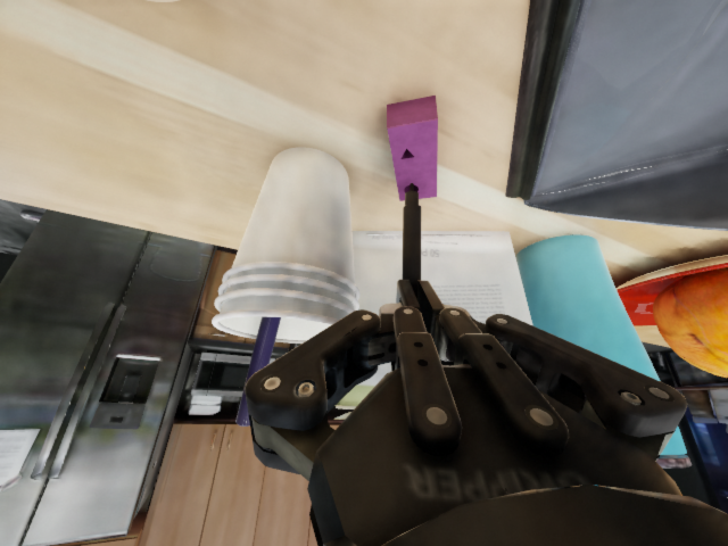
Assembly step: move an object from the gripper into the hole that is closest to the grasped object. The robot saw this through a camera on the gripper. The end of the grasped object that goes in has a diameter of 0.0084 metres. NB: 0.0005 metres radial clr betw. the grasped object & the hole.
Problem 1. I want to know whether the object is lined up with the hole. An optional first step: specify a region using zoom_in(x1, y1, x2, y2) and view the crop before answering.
zoom_in(360, 150, 480, 270)
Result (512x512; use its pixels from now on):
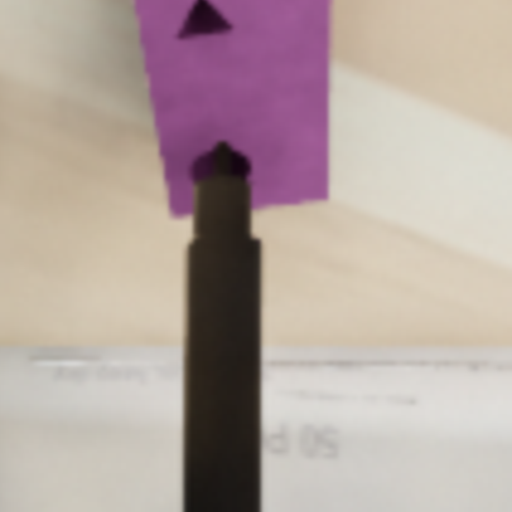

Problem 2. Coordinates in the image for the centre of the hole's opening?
(219, 169)

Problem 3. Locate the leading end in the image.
(222, 141)

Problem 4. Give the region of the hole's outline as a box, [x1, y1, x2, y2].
[189, 148, 250, 190]

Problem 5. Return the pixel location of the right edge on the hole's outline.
(251, 166)

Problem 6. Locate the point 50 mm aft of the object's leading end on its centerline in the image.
(220, 480)

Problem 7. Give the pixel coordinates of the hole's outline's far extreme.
(220, 190)

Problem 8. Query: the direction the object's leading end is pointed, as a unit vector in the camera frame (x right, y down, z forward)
[0.03, -0.99, 0.11]

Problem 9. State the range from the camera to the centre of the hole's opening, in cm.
19.4 cm

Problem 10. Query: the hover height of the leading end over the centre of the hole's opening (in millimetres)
2.9 mm

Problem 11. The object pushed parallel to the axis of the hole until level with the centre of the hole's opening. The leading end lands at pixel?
(221, 126)

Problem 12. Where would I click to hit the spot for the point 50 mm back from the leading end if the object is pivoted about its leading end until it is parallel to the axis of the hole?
(236, 446)

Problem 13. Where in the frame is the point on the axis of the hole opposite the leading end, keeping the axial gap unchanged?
(220, 184)

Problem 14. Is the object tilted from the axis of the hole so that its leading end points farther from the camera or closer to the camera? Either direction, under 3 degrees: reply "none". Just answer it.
Closer

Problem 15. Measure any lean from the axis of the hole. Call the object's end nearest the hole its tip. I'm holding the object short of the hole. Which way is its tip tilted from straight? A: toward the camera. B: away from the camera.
A

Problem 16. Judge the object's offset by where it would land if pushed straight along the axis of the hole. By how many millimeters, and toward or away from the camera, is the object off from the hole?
9.4 mm toward the camera.

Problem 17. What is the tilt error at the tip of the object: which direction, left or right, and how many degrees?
Right, 3°

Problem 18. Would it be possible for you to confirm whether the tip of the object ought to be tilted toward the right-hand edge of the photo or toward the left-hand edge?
It ought to be tilted toward the left-hand edge.
